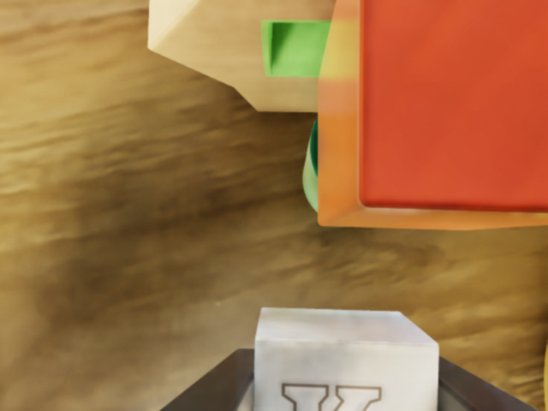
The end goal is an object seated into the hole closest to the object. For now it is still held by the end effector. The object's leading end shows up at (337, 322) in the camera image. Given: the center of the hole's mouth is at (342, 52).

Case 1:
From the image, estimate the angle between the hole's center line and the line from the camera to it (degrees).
70
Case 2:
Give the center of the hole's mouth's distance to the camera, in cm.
12.3 cm
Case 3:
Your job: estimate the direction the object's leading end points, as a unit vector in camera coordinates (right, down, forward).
[0.03, -1.00, 0.02]
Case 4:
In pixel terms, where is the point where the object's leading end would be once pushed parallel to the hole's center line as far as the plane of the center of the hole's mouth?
(340, 37)
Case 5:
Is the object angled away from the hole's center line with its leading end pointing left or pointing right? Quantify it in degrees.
1 degree right
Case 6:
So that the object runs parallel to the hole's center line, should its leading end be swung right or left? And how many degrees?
1 degree left
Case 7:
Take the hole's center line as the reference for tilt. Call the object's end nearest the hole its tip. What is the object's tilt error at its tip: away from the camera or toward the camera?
The tip is off by 3° toward the camera.
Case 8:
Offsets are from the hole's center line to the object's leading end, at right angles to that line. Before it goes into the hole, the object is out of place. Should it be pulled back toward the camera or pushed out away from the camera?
Pushed out
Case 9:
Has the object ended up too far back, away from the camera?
No
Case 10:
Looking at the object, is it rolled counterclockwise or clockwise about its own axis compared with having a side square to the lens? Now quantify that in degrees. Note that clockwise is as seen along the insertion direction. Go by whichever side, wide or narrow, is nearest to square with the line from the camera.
6 degrees clockwise
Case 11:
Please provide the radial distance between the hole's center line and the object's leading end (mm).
9
